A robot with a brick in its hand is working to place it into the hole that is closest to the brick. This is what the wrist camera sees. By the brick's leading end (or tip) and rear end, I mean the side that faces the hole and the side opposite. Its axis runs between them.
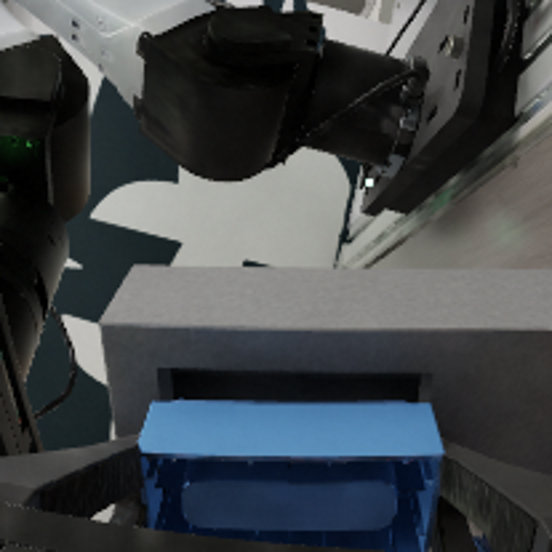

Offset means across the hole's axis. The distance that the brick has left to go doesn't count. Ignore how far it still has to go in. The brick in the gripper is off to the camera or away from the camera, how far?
Away from the camera, 2.3 mm.
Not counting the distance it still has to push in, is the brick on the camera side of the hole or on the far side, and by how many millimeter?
On the far side, 2.3 mm.
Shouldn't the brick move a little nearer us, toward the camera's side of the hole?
Yes
